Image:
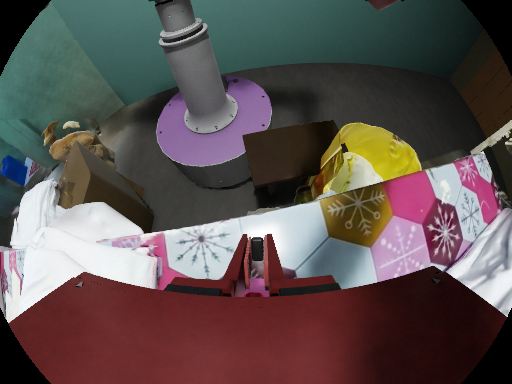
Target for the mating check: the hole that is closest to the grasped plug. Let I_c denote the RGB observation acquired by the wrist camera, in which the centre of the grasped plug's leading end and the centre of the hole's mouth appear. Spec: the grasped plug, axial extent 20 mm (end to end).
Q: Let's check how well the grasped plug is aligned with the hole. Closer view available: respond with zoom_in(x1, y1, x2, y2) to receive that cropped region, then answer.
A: zoom_in(190, 210, 300, 320)
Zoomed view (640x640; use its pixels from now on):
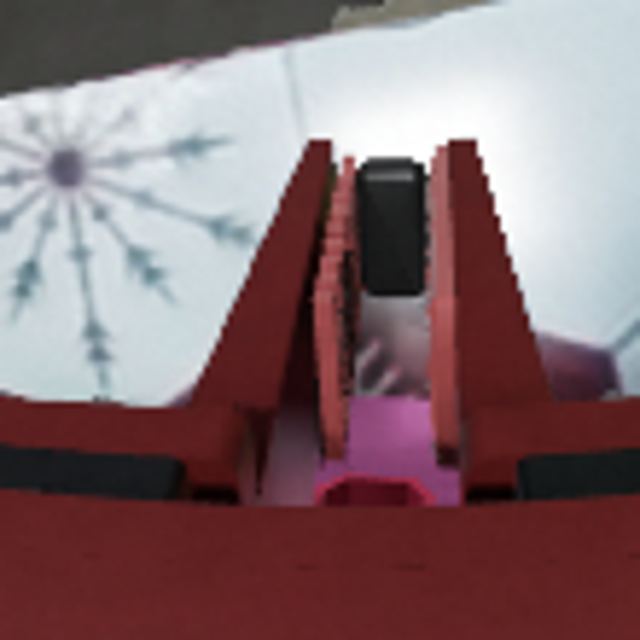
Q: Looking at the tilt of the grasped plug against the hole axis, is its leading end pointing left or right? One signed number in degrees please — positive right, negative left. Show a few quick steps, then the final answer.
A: Leading end at (396, 294)
10 mm back along its center line: (393, 227)
If it were straight, that would be at (393, 227)
The difference has a component of 0.0 px left
At about 7.55 px/mm, that's 0.0 / 7.55 = 0.0 mm
Its rear end leans asin(0.0 / 10) = 0° that way
Answer: 0
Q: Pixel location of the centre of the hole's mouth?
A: (371, 500)
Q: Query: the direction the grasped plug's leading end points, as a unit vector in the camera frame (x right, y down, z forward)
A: [0.04, 0.99, 0.11]
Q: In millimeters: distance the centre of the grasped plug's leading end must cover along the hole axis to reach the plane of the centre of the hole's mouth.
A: 32.5 mm
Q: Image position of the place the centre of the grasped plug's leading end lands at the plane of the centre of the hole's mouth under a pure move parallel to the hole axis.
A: (404, 485)
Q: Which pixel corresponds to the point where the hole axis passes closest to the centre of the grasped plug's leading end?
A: (361, 306)
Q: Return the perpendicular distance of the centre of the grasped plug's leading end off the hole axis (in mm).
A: 5.8 mm
